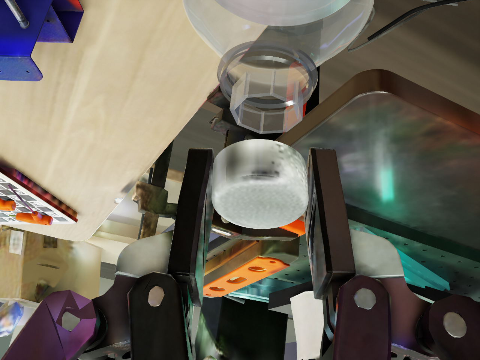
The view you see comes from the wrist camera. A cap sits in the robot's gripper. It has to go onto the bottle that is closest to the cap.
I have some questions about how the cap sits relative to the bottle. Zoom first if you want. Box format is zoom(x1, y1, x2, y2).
zoom(140, 30, 340, 230)
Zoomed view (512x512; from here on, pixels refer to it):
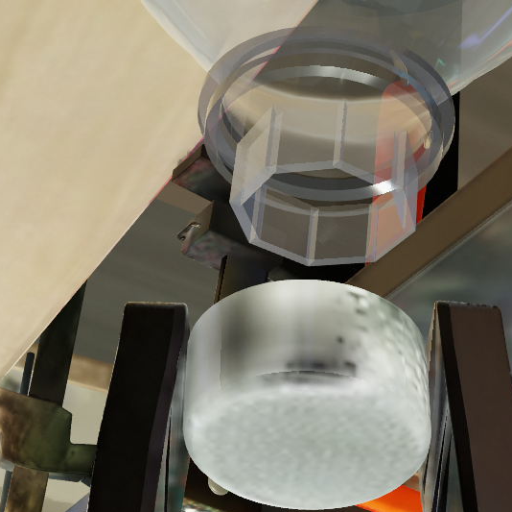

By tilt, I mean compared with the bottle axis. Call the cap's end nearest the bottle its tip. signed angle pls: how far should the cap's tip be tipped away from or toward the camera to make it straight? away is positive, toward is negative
-8°

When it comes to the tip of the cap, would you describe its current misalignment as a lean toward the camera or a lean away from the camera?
Away

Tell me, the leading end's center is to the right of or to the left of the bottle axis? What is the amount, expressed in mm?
Left, 0.3 mm

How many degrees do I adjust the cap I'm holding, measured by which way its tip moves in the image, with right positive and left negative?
4°

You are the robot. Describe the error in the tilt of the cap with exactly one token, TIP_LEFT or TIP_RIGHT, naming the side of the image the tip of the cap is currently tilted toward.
TIP_LEFT

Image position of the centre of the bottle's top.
(322, 216)

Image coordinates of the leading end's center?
(306, 359)

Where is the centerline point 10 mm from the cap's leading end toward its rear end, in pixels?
(305, 437)

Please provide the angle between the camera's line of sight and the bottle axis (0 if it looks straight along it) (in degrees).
55°

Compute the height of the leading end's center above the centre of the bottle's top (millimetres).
18.4 mm

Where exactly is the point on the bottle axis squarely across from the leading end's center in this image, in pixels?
(309, 358)

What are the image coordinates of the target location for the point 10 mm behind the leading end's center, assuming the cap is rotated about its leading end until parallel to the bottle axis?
(298, 443)

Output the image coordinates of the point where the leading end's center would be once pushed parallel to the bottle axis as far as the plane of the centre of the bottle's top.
(320, 216)
